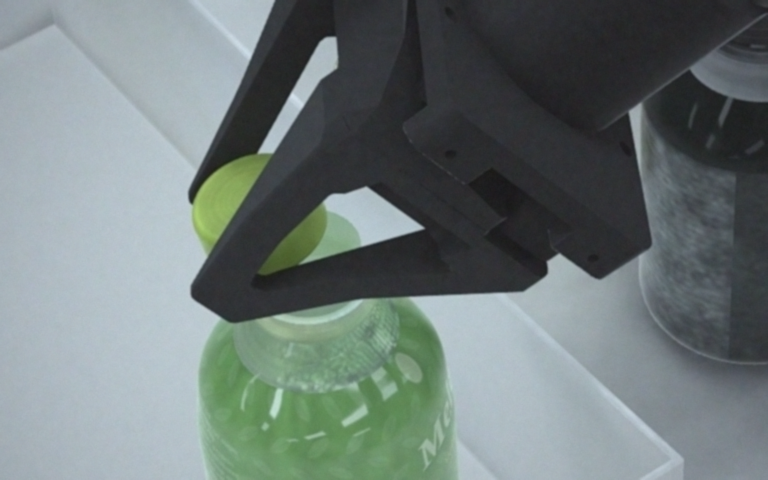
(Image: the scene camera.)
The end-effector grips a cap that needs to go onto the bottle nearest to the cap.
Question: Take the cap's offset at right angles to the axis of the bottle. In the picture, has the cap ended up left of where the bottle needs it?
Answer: Yes
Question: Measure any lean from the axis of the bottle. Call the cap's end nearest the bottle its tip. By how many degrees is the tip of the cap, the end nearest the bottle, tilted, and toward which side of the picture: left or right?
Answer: 13° to the right
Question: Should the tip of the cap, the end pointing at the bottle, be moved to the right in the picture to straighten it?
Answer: No
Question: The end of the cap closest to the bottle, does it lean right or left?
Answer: It leans right.
